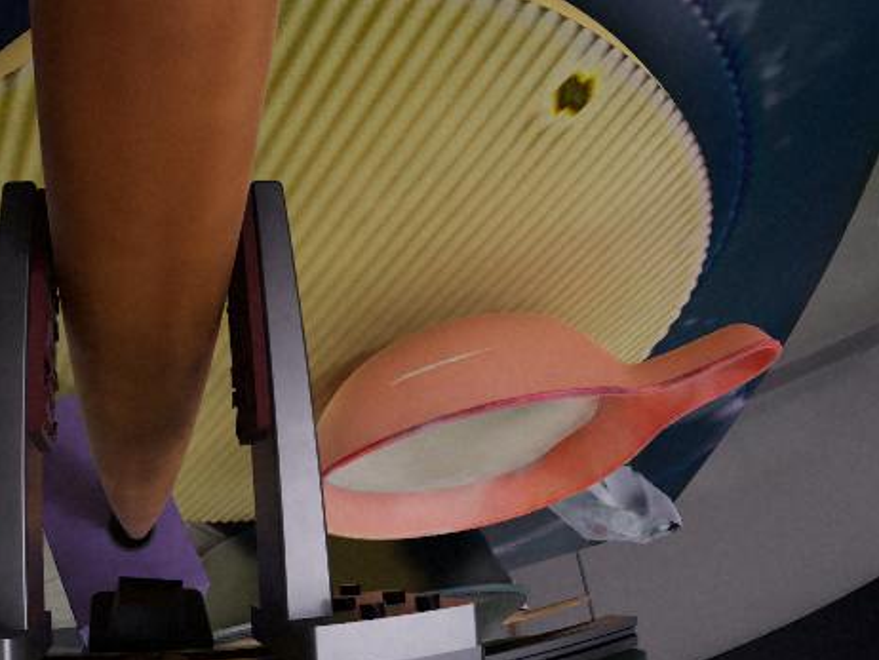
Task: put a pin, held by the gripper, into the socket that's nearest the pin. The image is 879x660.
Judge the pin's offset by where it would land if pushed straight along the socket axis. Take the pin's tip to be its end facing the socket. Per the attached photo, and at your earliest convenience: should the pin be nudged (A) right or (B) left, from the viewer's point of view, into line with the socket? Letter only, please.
B

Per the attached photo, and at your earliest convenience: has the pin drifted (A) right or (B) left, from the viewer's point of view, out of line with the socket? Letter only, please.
A

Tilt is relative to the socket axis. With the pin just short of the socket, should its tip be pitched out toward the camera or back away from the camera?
Out toward the camera

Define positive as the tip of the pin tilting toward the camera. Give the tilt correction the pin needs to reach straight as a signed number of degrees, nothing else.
4.5

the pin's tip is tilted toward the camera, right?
no
